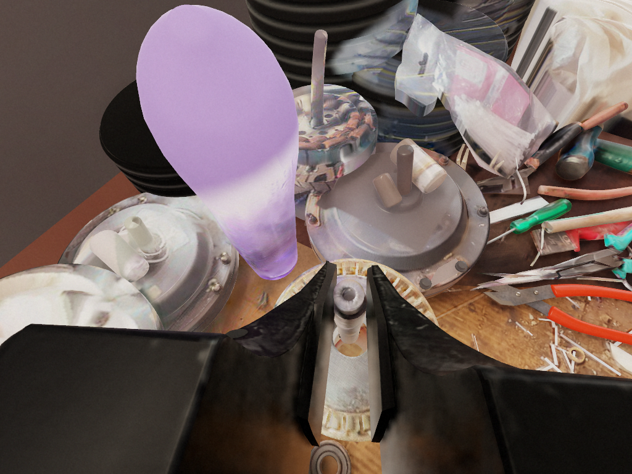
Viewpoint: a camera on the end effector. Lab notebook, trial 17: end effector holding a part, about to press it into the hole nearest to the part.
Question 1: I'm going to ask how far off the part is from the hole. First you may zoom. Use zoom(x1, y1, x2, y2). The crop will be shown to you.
zoom(310, 290, 410, 390)
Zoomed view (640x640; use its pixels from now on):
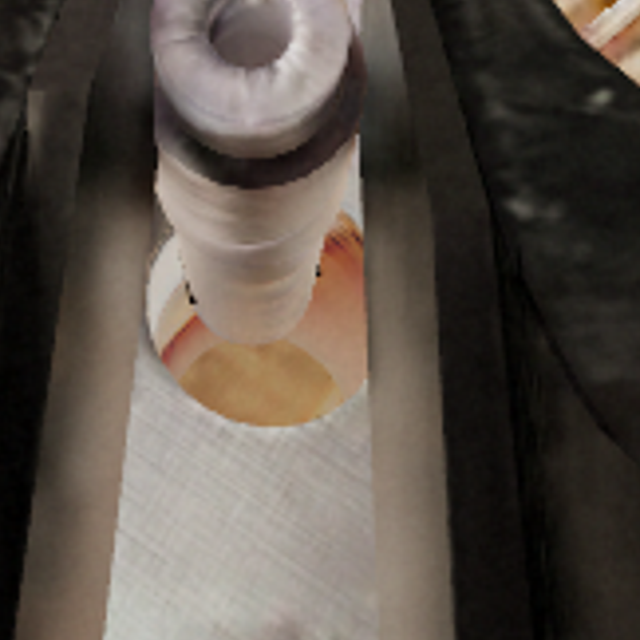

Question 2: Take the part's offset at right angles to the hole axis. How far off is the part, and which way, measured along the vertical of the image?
1.7 mm toward the top

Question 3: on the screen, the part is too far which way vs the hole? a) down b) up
b

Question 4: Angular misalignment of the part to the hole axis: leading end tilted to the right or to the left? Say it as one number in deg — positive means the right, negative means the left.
1

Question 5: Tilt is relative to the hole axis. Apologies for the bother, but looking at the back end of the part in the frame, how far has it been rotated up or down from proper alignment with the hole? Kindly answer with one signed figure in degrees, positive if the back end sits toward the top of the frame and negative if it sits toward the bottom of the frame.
-6°

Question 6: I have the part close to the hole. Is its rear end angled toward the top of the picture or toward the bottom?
Bottom
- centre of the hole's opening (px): (267, 299)
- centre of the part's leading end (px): (249, 280)
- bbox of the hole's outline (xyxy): [146, 179, 389, 427]
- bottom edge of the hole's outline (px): (274, 428)
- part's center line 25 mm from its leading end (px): (249, 248)
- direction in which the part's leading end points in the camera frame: [0.10, 0.41, 0.91]
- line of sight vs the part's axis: 7°
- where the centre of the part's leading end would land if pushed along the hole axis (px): (249, 284)
